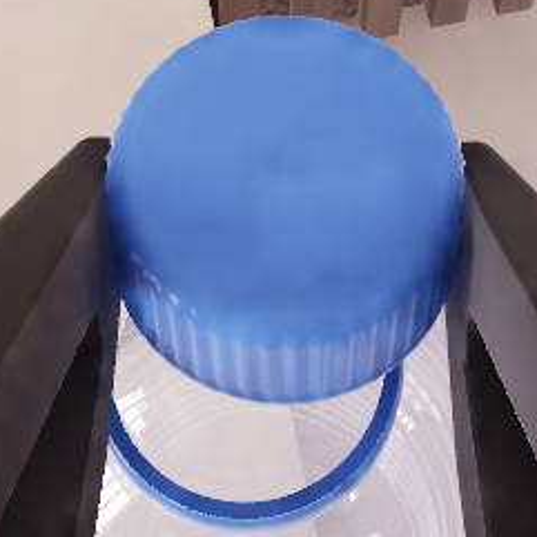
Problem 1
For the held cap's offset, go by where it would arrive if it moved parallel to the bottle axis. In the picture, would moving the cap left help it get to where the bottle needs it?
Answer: Yes

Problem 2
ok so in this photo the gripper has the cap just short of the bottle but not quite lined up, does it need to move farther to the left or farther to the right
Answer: farther to the left

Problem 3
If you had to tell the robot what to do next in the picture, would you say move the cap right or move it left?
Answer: I'd say move it left.

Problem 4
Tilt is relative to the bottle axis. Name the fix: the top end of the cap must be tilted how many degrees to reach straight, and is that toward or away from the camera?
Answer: 4 degrees toward the camera

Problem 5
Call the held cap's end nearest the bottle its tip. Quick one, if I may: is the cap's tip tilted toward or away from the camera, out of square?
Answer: Toward

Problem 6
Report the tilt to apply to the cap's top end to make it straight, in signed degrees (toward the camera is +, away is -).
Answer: +4°

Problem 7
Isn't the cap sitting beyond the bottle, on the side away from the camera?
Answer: Yes
